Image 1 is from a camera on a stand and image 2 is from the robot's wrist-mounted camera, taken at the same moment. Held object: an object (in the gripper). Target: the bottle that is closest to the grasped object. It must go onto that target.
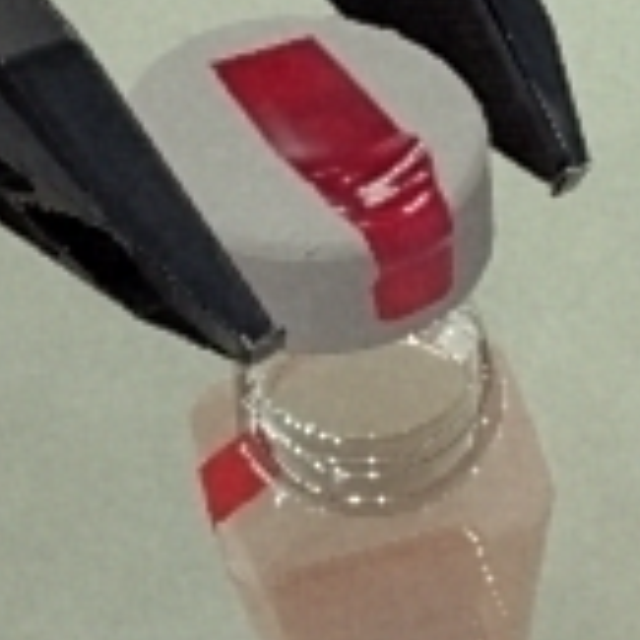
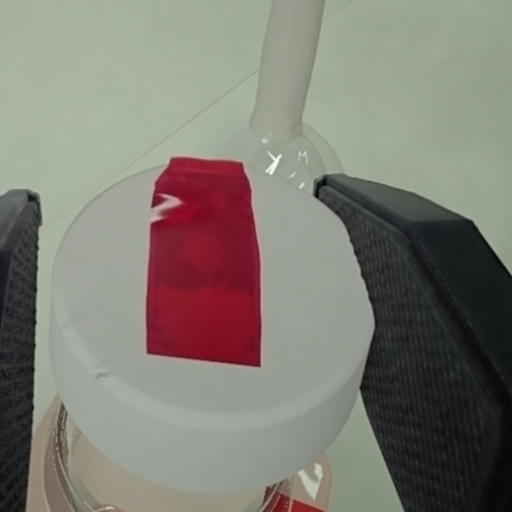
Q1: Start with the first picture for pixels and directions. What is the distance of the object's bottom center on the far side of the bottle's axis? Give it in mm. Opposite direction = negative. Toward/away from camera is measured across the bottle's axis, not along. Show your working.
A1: The first picture: bottom at (325, 222), bottle at (365, 339)
The second picture: bottom at (203, 337), bottle at (171, 420)
Let g be the gap along the axis, d the offset away from the first picture's camera, and s the offset to the right in the first picture
s ≈ -3.1 mm
In the first picture it looks 14.1 mm out along the axis: 0.62 g + 0.79 d + 0.01 s = 14.1
In the second picture it looks 10.7 mm out along the axis: 0.45 g - 0.82 d + 0.34 s = 10.7
Solving: g = 24.2 mm, d = -1.1 mm
So: -1.1
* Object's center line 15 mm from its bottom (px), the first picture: (309, 118)
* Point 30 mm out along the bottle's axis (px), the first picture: (347, 178)
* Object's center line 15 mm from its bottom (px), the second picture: (212, 267)
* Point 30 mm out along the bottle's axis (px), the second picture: (181, 306)
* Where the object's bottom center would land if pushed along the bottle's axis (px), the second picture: (192, 425)
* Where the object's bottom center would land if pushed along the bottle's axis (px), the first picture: (343, 347)
